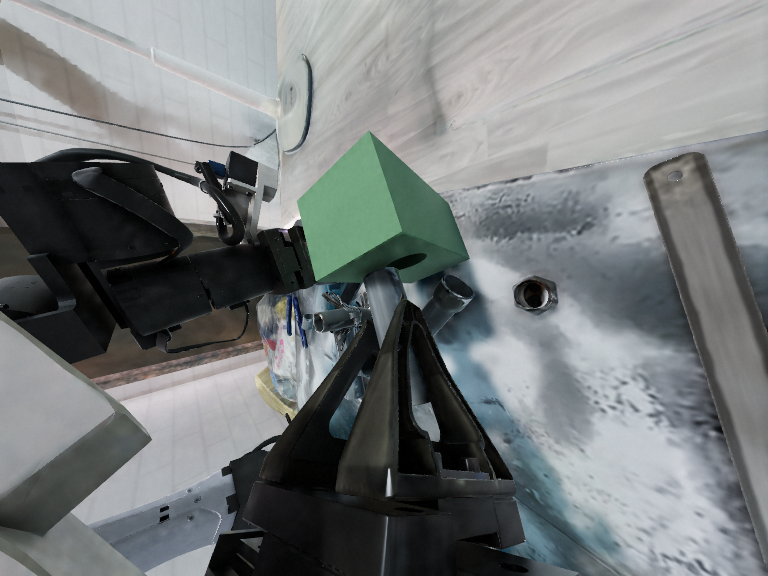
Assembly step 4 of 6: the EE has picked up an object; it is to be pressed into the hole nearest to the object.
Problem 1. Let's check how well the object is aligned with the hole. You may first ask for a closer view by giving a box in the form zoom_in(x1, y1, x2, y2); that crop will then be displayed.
zoom_in(250, 210, 480, 440)
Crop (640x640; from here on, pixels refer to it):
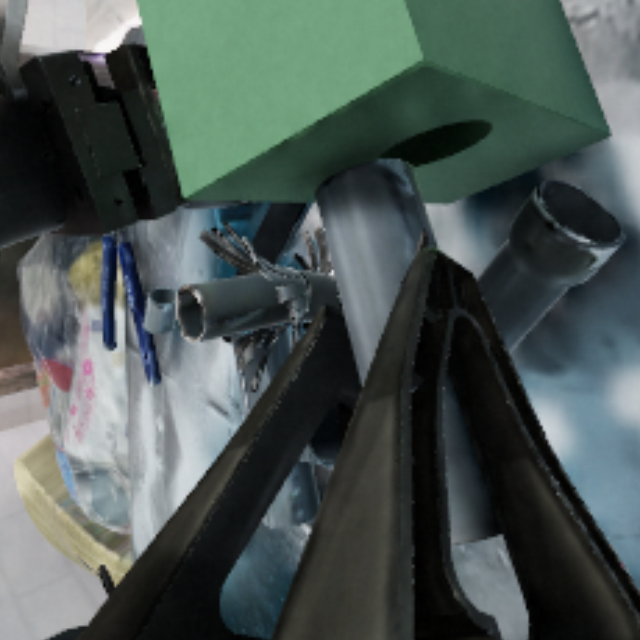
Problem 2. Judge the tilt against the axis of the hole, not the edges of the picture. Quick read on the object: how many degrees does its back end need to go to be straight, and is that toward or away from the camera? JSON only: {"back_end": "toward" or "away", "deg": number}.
{"back_end": "away", "deg": 8}
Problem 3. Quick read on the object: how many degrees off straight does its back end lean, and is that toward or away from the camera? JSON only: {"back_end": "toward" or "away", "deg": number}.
{"back_end": "toward", "deg": 8}
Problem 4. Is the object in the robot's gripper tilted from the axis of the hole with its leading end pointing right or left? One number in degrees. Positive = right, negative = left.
0
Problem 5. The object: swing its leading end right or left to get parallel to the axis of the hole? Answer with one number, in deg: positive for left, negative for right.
0
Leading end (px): x=363, y=179
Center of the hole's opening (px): x=433, y=146
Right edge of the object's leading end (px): x=412, y=164
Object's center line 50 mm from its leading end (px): x=429, y=416
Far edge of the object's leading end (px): x=371, y=196
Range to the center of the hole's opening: 13.5 cm
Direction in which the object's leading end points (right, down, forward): [-0.25, -0.91, 0.33]
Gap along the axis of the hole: 3 mm
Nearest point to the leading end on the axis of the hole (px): x=437, y=158
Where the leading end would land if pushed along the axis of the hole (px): x=360, y=168
